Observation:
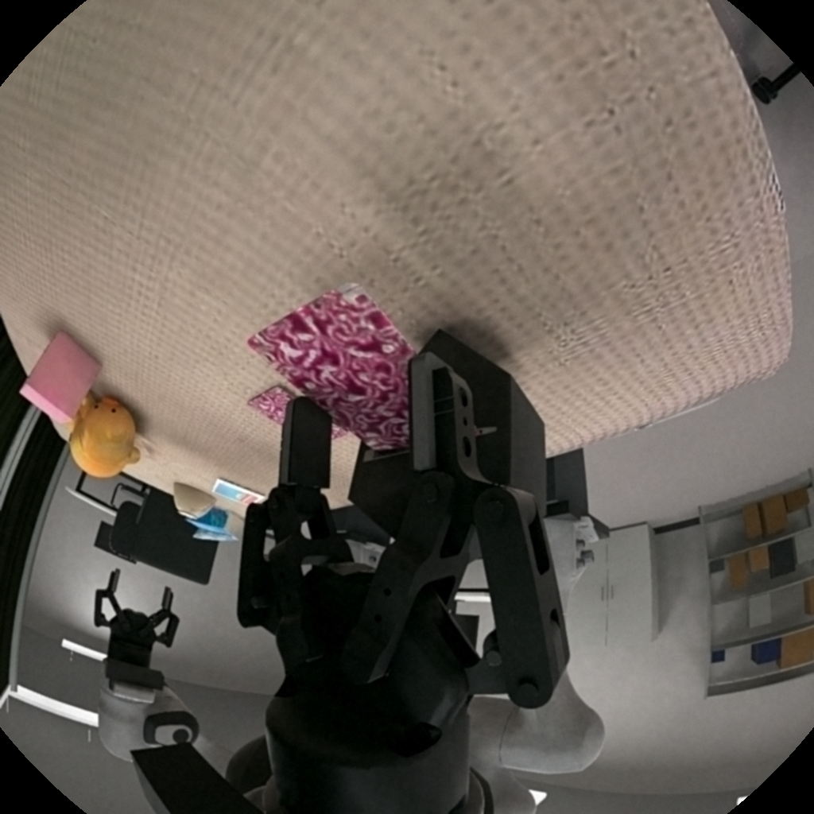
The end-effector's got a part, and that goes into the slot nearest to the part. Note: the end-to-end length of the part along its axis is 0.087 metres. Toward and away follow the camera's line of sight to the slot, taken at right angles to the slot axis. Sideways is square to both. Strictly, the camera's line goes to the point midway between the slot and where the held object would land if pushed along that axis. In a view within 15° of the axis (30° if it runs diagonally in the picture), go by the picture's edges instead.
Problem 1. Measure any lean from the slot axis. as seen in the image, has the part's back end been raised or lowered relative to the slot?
it's been raised.
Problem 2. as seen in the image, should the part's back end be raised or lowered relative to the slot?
it should be lowered.
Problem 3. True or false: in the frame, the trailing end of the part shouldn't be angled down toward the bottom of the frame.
False
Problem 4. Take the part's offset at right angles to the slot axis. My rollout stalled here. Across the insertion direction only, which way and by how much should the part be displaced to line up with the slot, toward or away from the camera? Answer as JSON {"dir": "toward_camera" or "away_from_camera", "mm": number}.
{"dir": "away_from_camera", "mm": 4}
